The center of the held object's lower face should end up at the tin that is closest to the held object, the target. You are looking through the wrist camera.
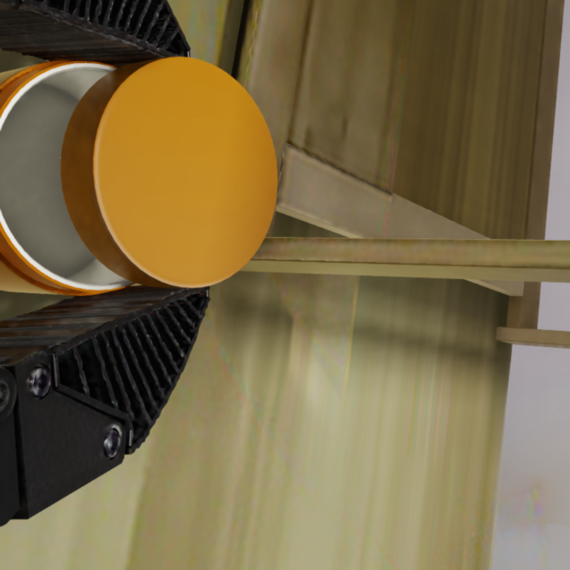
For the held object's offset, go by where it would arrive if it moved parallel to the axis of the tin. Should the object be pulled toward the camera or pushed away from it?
pulled

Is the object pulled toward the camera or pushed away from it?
pushed

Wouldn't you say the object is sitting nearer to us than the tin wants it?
No
